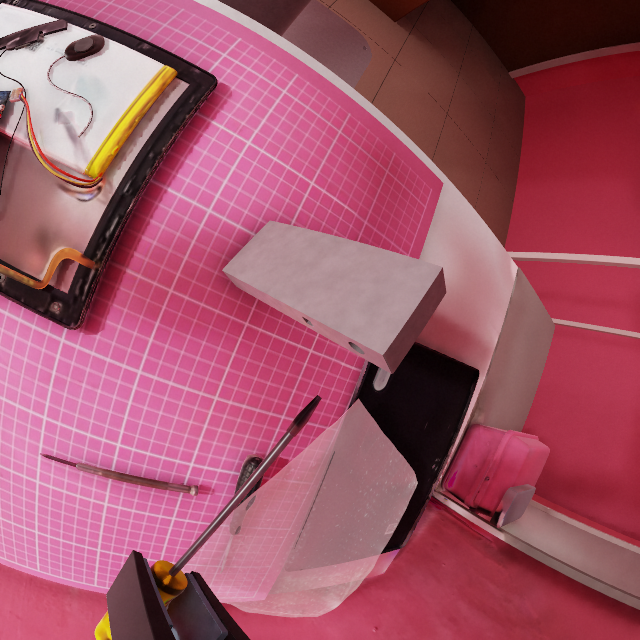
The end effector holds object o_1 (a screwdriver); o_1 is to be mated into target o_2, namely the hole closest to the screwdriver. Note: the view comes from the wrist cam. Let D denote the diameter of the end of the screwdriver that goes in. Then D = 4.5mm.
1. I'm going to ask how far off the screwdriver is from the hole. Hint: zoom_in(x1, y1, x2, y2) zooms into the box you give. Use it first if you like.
zoom_in(260, 310, 440, 490)
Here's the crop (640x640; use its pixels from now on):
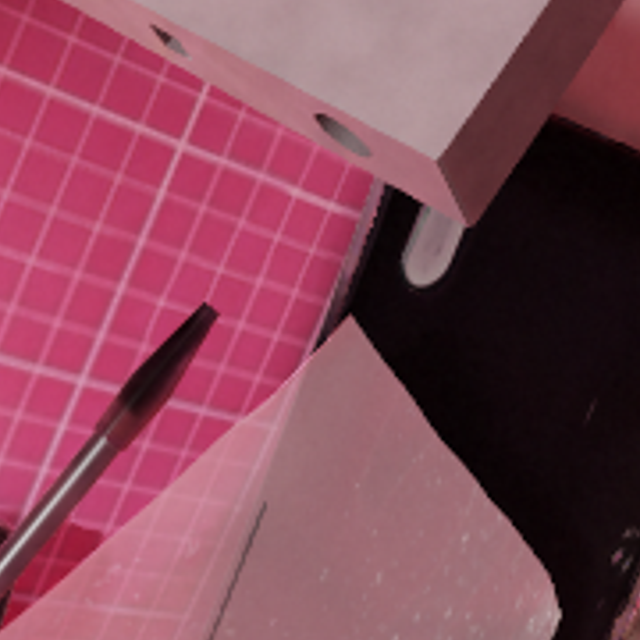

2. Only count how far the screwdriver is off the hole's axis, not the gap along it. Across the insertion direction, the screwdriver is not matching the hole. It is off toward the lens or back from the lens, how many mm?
Toward the lens, 2.8 mm.

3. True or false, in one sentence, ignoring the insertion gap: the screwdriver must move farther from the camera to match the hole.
True, it must move farther from the camera.

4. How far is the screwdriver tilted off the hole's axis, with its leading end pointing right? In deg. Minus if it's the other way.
-0.7

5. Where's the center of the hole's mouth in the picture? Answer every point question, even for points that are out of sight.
[343, 136]

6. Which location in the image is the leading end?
[212, 307]

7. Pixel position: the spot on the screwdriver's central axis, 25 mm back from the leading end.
[58, 503]

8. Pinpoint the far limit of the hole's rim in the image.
[338, 142]

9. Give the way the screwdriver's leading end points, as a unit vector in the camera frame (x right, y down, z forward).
[0.60, -0.76, 0.23]

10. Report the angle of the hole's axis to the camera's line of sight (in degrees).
76.1°

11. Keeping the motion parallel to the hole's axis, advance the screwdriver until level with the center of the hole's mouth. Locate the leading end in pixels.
[347, 131]

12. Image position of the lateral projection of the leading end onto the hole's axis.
[210, 308]

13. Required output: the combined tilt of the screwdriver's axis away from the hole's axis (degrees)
0.8°
